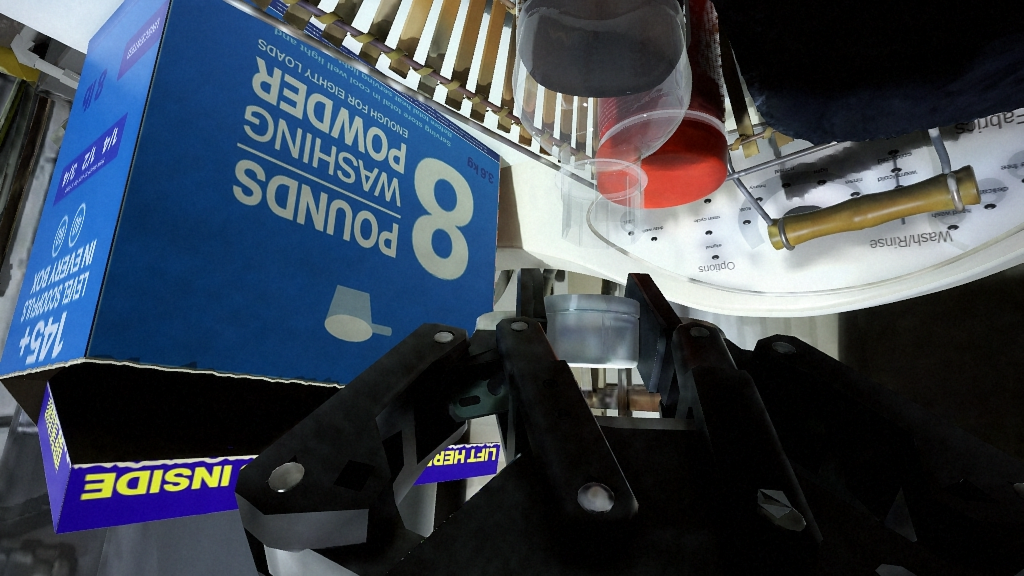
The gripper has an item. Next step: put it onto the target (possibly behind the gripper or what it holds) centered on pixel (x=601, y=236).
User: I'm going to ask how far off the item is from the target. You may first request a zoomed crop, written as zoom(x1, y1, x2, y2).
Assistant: zoom(440, 130, 710, 400)
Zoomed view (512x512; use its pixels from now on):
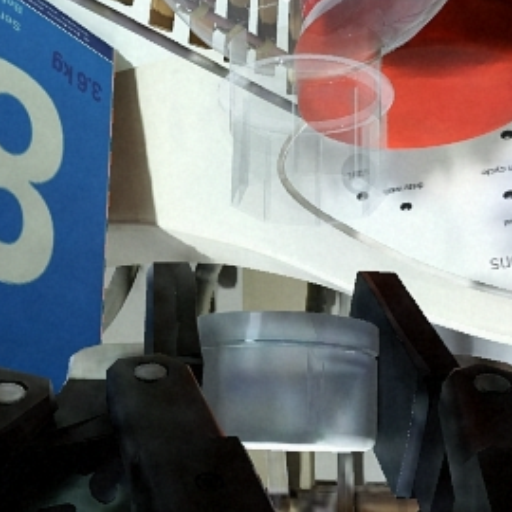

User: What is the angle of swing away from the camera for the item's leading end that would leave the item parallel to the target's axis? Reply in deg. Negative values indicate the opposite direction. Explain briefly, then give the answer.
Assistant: If it were straight, the item would be seen about 76° from end-on
It's seen about 81° from end-on
Its back end leans 81 - 76 = 5° farther from the camera, so its leading end points closer to the camera
Final answer: 5

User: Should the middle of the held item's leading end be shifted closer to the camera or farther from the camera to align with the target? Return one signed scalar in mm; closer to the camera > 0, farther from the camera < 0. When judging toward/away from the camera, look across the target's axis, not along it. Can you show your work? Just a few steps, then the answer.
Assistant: Leading end at (280, 326), target at (306, 201)
Gap along the axis ≈ 22.7 mm
Pushed straight on, it lands at (283, 195)
Its miss has a component of 5.7 px closer to the camera
Scale that way ≈ 2.13 px/mm
Offset = 5.7 / 2.13 = 2.7 mm
Final answer: -2.7
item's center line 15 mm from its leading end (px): (278, 419)
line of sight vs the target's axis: 69°
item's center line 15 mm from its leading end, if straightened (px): (279, 418)
